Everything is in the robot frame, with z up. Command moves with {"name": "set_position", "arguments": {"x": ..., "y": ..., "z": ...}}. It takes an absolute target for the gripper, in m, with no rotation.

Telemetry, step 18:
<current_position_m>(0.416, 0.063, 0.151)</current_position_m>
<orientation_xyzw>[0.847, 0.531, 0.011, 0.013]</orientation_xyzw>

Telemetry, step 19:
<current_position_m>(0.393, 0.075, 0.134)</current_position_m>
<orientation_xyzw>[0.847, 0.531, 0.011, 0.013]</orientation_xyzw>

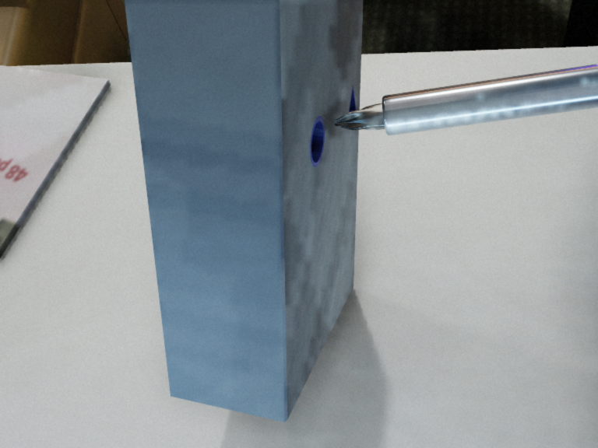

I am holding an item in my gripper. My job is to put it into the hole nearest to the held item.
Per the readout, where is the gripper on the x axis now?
0.393
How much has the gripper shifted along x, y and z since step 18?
(-0.023, 0.012, -0.017)
